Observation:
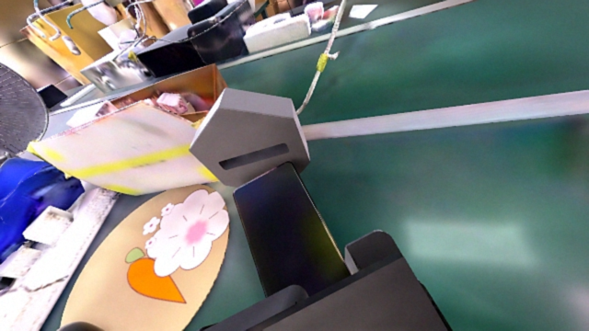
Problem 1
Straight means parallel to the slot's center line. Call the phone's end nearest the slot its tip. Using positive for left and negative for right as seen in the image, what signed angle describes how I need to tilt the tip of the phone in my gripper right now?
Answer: -22°

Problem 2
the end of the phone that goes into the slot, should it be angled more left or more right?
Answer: right

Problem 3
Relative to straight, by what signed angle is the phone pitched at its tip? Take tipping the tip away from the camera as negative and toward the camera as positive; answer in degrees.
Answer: +7°

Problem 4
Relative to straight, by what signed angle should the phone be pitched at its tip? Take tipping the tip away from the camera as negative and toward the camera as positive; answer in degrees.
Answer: -7°

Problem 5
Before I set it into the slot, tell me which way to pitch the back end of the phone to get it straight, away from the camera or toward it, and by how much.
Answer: Toward the camera by 7°

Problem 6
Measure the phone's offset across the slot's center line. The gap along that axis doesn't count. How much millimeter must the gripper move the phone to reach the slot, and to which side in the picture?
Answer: 10 mm to the left

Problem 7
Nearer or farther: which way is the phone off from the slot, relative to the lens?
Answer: Farther

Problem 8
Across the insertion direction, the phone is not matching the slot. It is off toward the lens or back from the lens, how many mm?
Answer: Back from the lens, 16 mm.
